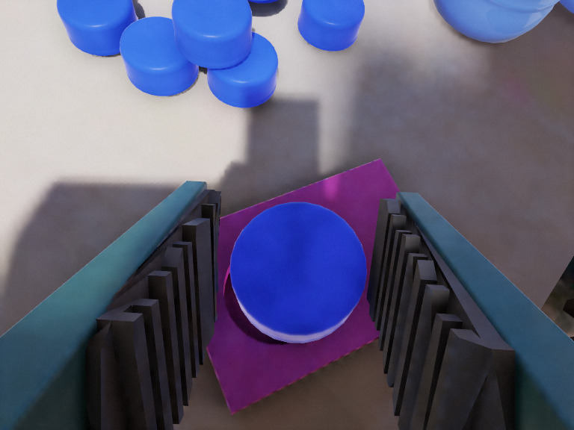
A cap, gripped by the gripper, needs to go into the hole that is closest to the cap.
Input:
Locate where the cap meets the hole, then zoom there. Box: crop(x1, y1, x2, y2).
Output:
crop(190, 170, 410, 390)
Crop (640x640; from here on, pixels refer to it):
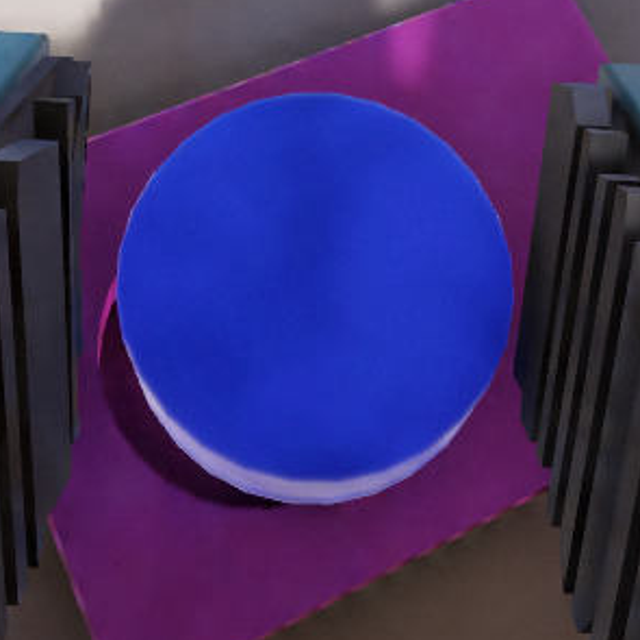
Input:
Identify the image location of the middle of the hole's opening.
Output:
[255, 343]
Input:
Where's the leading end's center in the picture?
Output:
[310, 314]
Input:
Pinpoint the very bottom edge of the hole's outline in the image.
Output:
[253, 509]
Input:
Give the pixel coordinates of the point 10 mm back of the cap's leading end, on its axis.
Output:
[314, 281]
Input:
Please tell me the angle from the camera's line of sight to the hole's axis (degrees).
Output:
12.4°
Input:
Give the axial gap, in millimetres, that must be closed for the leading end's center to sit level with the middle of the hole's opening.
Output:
Hard to tell when looking along the axis: roughly 19 to 31 mm. A side view would settle it.
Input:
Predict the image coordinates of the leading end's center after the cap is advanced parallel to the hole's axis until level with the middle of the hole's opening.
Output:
[270, 370]
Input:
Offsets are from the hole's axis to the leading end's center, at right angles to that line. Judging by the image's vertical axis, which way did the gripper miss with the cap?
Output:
Down
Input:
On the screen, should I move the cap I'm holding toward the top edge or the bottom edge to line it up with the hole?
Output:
top
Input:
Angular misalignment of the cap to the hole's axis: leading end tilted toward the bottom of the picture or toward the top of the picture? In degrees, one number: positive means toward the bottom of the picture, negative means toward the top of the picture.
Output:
1.1
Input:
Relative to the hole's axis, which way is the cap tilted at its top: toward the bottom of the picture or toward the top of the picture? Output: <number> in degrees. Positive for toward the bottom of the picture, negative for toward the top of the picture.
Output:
-1.1
